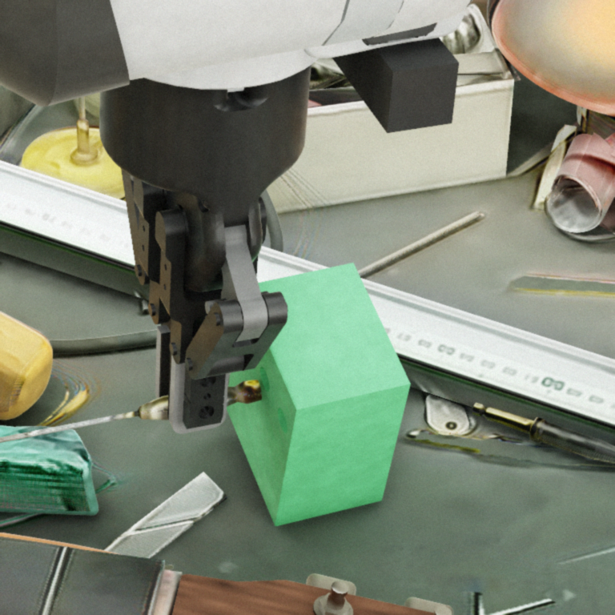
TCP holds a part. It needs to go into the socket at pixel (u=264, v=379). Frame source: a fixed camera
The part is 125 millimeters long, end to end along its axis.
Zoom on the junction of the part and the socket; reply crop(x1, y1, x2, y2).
crop(210, 330, 310, 430)
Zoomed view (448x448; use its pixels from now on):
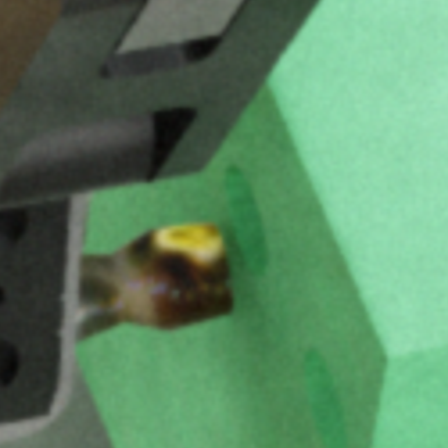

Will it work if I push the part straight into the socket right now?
No. Move the part 3.6 mm up in the image and 7.2 mm toward the camera. Then guide it straight in.

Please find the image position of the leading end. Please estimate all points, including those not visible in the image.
(228, 266)

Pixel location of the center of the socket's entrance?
(246, 220)

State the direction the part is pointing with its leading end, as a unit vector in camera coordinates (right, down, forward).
[0.93, -0.17, 0.32]

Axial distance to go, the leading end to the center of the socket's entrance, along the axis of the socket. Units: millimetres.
0.5 mm

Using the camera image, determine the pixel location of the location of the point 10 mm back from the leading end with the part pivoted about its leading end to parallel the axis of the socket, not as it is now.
(122, 290)

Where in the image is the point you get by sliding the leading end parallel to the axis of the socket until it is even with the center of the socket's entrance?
(233, 265)
